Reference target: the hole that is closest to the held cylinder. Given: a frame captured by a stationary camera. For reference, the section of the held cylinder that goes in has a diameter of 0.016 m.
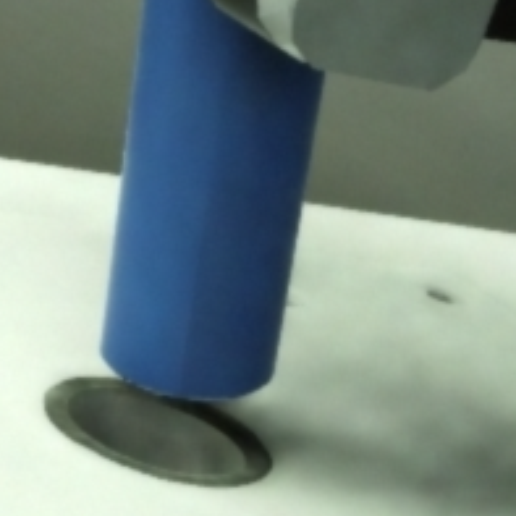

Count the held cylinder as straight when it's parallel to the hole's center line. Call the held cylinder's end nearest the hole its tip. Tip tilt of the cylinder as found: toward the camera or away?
As found, the tip is tilted 6° away from the camera.

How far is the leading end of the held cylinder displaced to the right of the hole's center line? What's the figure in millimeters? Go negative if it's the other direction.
0.6

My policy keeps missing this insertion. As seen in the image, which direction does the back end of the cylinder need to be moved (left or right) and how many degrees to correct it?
Right, 9 degrees

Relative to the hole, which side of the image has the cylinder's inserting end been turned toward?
Right

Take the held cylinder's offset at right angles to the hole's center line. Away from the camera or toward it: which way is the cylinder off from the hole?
away

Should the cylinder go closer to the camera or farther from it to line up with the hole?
Closer
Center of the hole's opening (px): [158, 430]
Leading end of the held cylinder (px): [186, 363]
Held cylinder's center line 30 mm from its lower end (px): [232, 41]
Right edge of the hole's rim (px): [249, 459]
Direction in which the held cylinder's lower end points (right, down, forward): [-0.13, 0.88, 0.46]
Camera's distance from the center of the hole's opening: 17.7 cm
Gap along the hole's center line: 5.7 mm
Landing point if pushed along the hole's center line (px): [168, 419]
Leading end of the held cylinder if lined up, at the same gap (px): [176, 373]
